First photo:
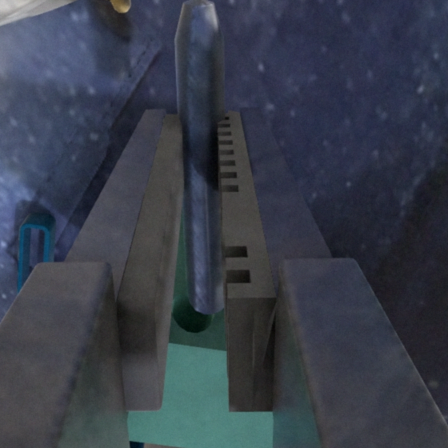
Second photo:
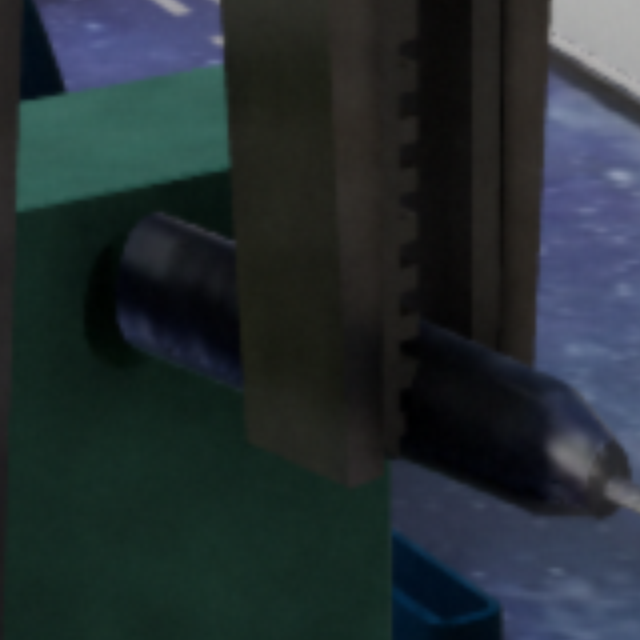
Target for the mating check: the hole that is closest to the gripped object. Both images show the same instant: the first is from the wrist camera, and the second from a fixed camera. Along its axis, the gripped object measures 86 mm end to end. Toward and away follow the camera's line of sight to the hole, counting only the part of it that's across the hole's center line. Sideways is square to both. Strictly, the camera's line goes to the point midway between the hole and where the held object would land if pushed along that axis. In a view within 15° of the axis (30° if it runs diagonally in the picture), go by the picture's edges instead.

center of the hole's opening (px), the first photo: (192, 311)
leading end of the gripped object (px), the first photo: (208, 296)
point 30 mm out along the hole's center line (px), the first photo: (219, 180)
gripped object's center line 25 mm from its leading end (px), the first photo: (204, 177)
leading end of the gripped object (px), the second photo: (149, 279)
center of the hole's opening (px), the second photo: (129, 300)
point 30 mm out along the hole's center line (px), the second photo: (299, 417)
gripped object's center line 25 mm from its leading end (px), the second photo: (345, 361)
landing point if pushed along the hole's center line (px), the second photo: (107, 251)
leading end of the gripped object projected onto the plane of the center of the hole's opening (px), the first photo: (201, 329)

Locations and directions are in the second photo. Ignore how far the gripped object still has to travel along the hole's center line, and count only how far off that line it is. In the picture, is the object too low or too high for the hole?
It's too high in the picture.

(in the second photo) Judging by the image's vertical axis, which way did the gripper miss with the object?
Up

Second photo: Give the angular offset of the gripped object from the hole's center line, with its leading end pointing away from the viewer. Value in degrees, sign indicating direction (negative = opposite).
-9

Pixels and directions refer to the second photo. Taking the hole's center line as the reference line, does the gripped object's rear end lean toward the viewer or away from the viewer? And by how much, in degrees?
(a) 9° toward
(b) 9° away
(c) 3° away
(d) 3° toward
b

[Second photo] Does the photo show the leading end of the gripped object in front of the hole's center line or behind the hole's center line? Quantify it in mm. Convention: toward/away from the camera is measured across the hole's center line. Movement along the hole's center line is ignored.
in front, 4.7 mm

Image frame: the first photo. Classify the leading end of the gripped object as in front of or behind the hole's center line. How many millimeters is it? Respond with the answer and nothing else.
in front, 4.7 mm

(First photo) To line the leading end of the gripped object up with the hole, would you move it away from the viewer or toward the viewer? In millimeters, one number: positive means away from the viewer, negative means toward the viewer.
+4.7

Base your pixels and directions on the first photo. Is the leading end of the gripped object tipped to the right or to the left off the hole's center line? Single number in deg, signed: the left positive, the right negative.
-11

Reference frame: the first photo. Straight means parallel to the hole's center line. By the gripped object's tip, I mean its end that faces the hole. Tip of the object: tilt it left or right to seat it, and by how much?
Left by 11°
